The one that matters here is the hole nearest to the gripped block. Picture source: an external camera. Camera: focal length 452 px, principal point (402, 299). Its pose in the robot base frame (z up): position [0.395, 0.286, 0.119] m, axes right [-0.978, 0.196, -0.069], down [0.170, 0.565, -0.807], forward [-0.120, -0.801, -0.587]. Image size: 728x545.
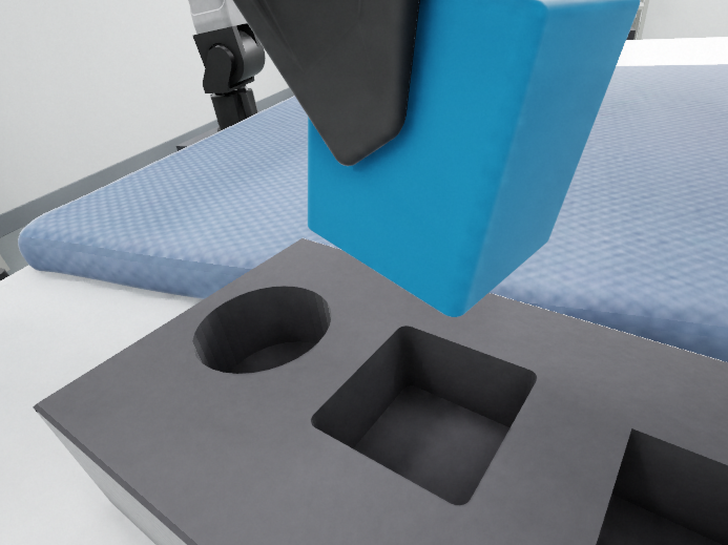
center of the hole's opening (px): (426, 397)
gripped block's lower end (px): (432, 232)
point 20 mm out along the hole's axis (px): (423, 328)
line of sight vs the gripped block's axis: 58°
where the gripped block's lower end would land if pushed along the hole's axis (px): (437, 382)
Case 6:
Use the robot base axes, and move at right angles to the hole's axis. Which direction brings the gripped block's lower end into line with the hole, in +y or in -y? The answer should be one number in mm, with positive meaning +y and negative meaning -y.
3.7
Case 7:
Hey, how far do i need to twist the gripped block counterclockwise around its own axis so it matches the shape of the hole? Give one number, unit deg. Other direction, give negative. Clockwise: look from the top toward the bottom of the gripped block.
6
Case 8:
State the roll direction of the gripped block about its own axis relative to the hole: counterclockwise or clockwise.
clockwise
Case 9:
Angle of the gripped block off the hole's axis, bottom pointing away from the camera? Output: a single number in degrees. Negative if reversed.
5
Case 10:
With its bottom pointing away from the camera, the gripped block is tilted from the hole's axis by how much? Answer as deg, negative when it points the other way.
5
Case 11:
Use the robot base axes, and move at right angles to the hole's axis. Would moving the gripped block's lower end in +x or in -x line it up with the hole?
+x
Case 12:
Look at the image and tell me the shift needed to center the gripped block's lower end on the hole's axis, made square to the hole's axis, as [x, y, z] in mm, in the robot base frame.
[3.4, 3.7, 0.0]
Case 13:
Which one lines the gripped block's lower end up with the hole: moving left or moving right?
left
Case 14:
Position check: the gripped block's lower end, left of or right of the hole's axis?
right
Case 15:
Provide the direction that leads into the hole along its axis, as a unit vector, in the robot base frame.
[0.00, 0.00, -1.00]
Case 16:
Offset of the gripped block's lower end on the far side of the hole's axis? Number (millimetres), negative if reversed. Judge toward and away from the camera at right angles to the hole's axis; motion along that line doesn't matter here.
4.3
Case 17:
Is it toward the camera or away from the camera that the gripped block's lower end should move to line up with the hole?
toward
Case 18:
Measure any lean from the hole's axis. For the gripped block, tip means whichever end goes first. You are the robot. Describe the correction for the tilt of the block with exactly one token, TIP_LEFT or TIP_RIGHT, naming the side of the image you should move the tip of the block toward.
TIP_RIGHT
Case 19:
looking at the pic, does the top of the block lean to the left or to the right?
right
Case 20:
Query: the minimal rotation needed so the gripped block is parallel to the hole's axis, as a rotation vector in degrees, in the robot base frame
[7, 10, 0]
